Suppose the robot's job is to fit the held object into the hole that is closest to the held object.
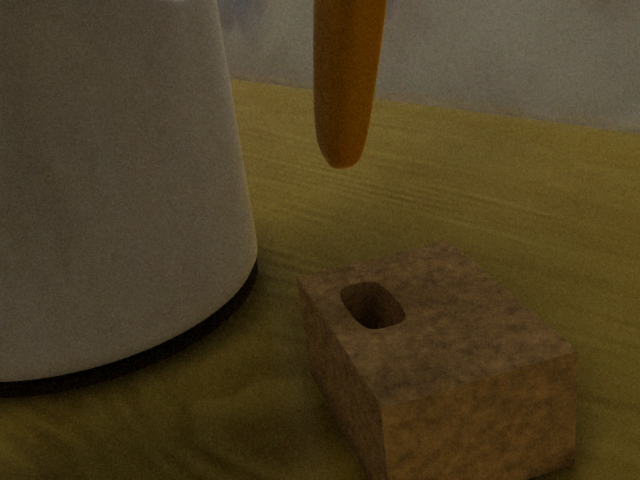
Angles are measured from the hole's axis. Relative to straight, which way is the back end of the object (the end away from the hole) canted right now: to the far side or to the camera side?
Camera side
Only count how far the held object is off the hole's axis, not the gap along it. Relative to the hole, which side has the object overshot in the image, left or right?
Left
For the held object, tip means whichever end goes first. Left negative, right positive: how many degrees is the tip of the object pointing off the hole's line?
-10°
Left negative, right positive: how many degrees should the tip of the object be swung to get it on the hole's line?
10°
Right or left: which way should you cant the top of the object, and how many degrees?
Left, 10 degrees
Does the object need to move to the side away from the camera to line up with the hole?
No
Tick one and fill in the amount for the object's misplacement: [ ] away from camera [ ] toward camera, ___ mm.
Away from camera, 1.5 mm
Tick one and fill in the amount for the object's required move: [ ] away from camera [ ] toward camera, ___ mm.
Toward camera, 1.5 mm
